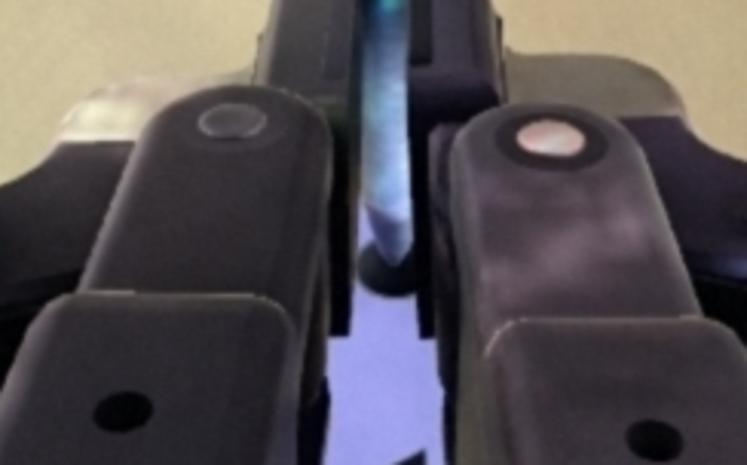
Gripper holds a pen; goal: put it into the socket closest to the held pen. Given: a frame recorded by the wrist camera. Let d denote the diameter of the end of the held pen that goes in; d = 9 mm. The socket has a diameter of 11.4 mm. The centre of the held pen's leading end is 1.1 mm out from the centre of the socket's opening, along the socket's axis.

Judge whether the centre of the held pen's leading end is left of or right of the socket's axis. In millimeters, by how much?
0.3 mm left
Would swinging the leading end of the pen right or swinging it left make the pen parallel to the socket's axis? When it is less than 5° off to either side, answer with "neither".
neither
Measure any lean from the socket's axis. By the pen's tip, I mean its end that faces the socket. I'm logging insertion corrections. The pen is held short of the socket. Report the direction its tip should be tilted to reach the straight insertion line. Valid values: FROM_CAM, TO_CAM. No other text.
TO_CAM
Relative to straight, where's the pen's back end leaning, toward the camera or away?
It's leaning toward the camera.
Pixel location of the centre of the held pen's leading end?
(394, 264)
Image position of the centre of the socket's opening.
(395, 266)
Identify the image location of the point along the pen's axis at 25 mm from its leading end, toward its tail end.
(393, 197)
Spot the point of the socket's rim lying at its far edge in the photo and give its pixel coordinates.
(396, 236)
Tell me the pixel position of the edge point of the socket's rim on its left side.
(356, 266)
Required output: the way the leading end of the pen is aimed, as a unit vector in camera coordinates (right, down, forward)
[-0.02, 0.42, 0.91]
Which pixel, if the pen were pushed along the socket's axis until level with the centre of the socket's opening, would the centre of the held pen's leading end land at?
(393, 269)
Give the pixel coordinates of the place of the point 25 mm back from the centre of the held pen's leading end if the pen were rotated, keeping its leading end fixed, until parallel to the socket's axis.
(395, 143)
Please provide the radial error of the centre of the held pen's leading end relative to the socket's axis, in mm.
0.6
